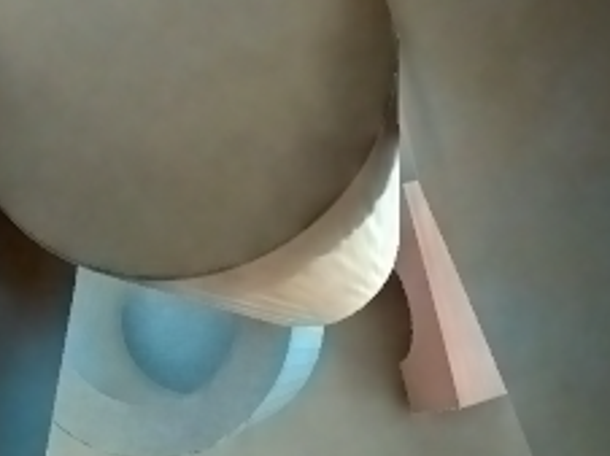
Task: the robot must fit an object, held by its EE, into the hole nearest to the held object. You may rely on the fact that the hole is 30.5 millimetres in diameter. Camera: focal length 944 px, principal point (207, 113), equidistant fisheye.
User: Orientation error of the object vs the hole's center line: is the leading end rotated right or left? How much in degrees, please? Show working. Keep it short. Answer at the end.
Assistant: Leading end at (303, 232)
50 mm back along its center line: (257, 170)
If it were straight, that would be at (258, 175)
The difference has a component of 1.8 px left
At about 9.51 px/mm, that's 1.8 / 9.51 = 0.2 mm
Its tail end leans asin(0.2 / 50) = 0° that way
=> 0 degrees

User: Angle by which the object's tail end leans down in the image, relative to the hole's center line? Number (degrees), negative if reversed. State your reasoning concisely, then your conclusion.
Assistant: Leading end at (303, 232)
50 mm back along its center line: (257, 170)
If it were straight, that would be at (258, 175)
The difference has a component of 4.4 px up in the image
At about 9.43 px/mm, that's 4.4 / 9.43 = 0.5 mm
Its tail end leans asin(0.5 / 50) = 1° that way, so its leading end points down in the image
=> -1

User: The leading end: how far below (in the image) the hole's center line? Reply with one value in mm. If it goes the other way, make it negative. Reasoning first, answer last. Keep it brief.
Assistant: Leading end at (303, 232), hole at (144, 311)
Gap along the axis ≈ 1.5 mm
Pushed straight in, it lands at (304, 233)
Its miss has a component of 74.6 px up in the image
Scale that way ≈ 6.27 px/mm
Offset = 74.6 / 6.27 = 11.9 mm
=> -11.9

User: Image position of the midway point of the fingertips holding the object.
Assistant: (201, 80)

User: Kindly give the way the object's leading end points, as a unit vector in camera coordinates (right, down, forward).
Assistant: [0.20, 0.25, 0.95]
